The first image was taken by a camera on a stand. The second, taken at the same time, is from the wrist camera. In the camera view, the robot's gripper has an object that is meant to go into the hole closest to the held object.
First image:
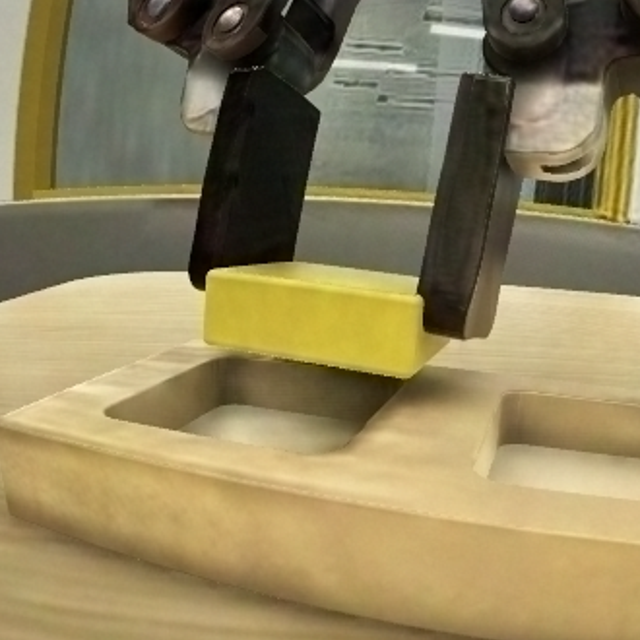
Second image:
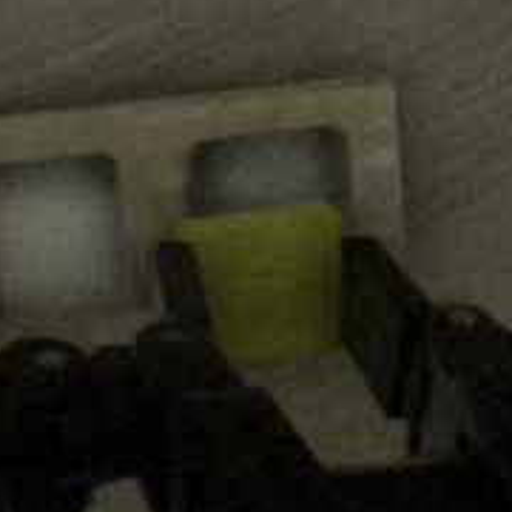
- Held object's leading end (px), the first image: (335, 344)
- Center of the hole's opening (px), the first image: (263, 393)
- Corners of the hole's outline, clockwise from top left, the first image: (90, 413), (224, 353), (412, 376), (331, 458)
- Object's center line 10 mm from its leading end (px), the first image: (342, 281)
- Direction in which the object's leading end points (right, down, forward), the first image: [-0.14, 0.96, 0.25]
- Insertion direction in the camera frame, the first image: [-0.08, 0.96, 0.28]
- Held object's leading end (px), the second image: (258, 277)
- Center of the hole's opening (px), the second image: (277, 214)
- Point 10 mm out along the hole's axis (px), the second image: (290, 222)
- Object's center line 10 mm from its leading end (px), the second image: (268, 291)
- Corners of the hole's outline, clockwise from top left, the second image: (189, 141), (347, 122), (357, 281), (204, 305)
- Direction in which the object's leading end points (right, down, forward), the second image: [-0.04, -0.10, 0.99]
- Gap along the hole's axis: 5 mm
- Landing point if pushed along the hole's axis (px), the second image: (251, 271)
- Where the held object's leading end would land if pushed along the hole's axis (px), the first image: (335, 378)

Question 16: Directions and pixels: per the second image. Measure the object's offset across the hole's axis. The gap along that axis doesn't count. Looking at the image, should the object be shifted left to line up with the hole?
No

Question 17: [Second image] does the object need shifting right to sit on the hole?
yes

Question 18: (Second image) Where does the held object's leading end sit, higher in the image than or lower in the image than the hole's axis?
Lower

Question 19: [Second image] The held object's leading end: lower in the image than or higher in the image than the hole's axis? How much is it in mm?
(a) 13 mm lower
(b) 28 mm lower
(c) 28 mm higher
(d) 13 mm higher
a

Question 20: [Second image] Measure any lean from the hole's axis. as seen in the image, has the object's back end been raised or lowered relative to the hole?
it's been lowered.

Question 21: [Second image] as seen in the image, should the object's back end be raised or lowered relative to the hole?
it should be raised.

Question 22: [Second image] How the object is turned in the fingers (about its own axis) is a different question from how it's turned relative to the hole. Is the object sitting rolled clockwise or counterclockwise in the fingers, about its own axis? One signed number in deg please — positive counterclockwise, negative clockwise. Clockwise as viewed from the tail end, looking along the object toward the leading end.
6

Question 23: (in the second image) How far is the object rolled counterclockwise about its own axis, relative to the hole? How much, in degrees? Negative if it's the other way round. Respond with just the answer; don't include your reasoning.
1

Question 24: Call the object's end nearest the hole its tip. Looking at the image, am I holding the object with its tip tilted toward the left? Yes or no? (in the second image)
No

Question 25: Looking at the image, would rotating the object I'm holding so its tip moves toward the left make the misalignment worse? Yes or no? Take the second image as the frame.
No

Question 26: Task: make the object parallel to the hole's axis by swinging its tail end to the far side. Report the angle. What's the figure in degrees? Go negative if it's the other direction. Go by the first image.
-1

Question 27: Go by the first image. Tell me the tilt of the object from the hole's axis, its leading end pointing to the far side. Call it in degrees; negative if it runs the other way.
-1
